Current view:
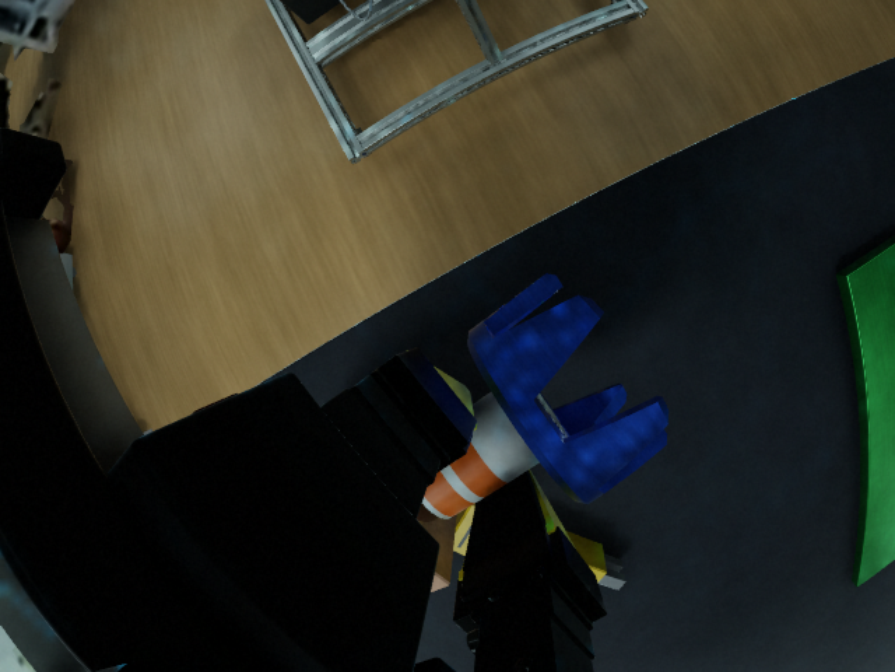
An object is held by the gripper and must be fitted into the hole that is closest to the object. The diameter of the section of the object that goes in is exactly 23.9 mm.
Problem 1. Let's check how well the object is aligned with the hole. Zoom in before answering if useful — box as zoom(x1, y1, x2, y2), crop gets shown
zoom(290, 270, 660, 640)
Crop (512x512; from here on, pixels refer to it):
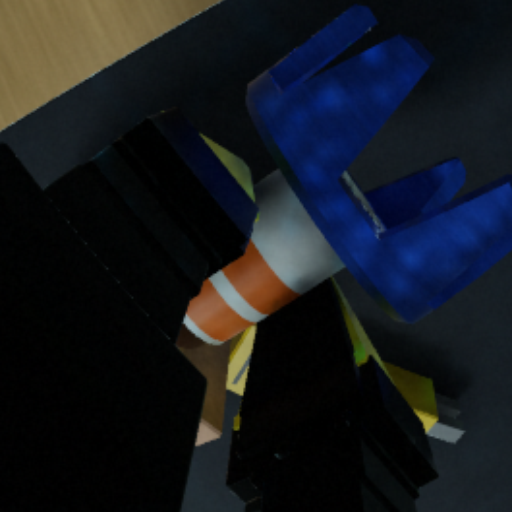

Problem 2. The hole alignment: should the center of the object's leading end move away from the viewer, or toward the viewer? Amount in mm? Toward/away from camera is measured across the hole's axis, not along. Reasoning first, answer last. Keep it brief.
Leading end at [191, 296], hole at [170, 290]
Gap along the axis ≈ 4.3 mm
Pushed straight in, it lands at [176, 304]
Its miss has a component of 2.8 px toward the viewer
Scale that way ≈ 2.4 px/mm
Offset = 2.8 / 2.4 = 1.2 mm
Answer: 1.2 mm away

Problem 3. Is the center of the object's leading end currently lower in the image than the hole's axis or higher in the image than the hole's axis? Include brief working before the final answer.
Leading end at [191, 296], hole at [170, 290]
Gap along the axis ≈ 4.3 mm
Pushed straight in, it lands at [176, 304]
Its miss has a component of 15.5 px toward the bottom of the picture
Scale that way ≈ 4.57 px/mm
Offset = 15.5 / 4.57 = 3.4 mm
Answer: Lower

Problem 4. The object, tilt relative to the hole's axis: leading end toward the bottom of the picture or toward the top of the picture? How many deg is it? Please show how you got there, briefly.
Leading end at [191, 296]
50 mm back along its center line: [390, 161]
If it were straight, that would be at [394, 169]
The difference has a component of 8.9 px toward the top of the picture
At about 5.17 px/mm, that's 8.9 / 5.17 = 1.7 mm
Its tail end leans asin(1.7 / 50) = 2° that way, so its leading end points toward the bottom of the picture
Answer: 2° down

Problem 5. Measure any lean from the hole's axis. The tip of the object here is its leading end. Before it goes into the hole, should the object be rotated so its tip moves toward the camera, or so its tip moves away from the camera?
It should be rotated so its tip moves away from the camera.

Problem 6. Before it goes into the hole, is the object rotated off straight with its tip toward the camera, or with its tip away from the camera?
It's rotated with its tip toward the camera.
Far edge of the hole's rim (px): [197, 275]
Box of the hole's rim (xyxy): [124, 234, 212, 348]
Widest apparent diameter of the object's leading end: 112 px
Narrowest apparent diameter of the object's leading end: 43 px
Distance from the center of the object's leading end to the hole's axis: 3.6 mm
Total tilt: 8°
